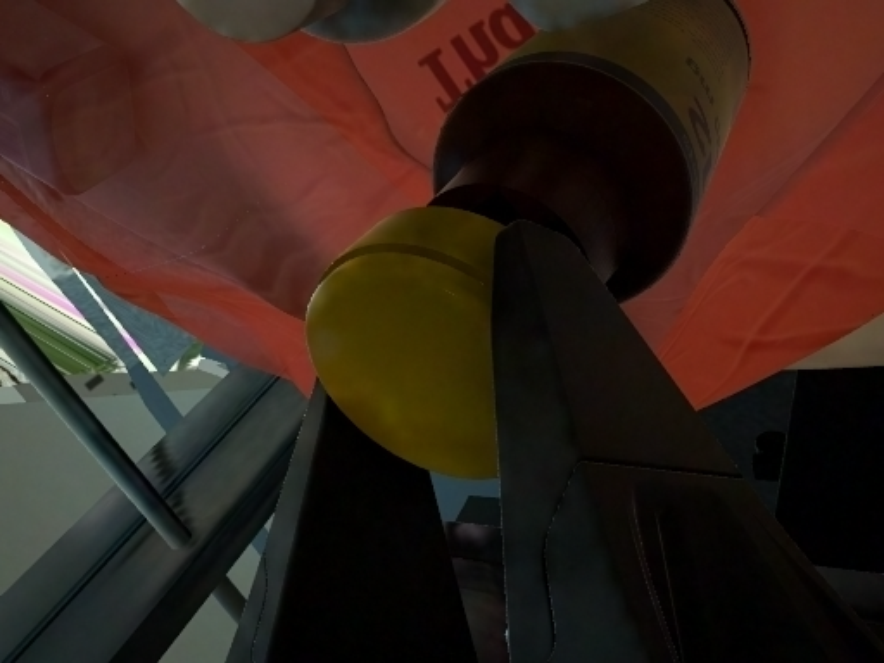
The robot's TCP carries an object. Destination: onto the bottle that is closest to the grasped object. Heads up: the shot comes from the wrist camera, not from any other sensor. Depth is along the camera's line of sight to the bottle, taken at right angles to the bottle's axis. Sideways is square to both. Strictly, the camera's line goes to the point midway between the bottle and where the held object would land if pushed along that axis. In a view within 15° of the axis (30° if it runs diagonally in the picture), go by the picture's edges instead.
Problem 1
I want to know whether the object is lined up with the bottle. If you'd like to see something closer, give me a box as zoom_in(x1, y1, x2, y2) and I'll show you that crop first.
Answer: zoom_in(220, 140, 660, 580)
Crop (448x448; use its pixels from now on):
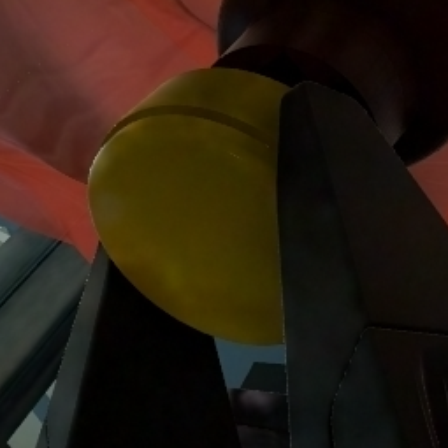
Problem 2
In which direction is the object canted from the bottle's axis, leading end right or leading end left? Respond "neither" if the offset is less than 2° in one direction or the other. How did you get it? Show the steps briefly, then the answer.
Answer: Leading end at (248, 185)
10 mm back along its center line: (218, 227)
If it were straight, that would be at (218, 227)
The difference has a component of 0.6 px right
At about 7.12 px/mm, that's 0.6 / 7.12 = 0.1 mm
Its tail end leans asin(0.1 / 10) = 1° that way, so its leading end points left
So: neither
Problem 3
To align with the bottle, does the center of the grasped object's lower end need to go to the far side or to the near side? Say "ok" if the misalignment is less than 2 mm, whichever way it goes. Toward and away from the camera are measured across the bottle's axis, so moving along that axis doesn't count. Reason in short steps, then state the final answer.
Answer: Leading end at (248, 185), bottle at (282, 136)
Gap along the axis ≈ 9.7 mm
Pushed straight on, it lands at (274, 150)
Its miss has a component of 16.4 px to the far side
Scale that way ≈ 4.77 px/mm
Offset = 16.4 / 4.77 = 3.4 mm
So: Near side
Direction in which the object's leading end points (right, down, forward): [0.44, -0.60, 0.67]
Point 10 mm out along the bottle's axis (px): (256, 173)
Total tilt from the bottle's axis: 1°
